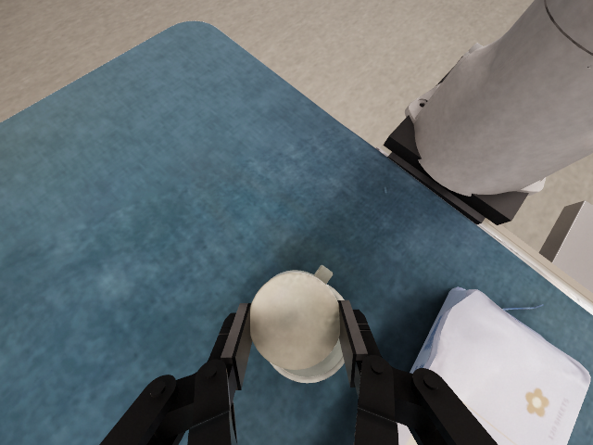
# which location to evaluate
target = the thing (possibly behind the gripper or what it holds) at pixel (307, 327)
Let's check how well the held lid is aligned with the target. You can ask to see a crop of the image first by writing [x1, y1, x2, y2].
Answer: [200, 225, 420, 445]
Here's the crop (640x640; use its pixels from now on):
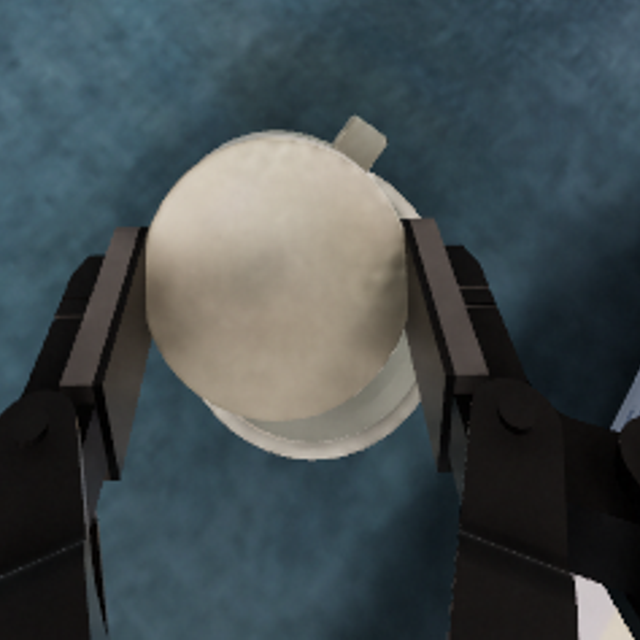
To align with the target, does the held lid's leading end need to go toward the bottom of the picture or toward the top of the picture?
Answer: down
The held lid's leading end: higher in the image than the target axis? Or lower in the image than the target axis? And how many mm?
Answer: higher, 15.2 mm
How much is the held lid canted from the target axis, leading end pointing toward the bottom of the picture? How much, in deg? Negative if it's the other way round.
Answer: -12
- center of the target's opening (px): (311, 298)
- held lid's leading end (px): (277, 248)
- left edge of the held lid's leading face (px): (161, 247)
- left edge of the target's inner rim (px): (184, 299)
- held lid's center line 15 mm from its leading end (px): (276, 270)
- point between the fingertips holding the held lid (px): (276, 268)
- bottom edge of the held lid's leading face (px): (277, 370)
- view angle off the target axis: 10 deg
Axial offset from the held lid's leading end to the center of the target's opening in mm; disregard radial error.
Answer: Can't tell exactly when looking along the axis: roughly 15 to 35 mm. A look from the side would settle it.
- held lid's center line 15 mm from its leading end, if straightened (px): (278, 255)
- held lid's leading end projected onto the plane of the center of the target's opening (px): (276, 237)
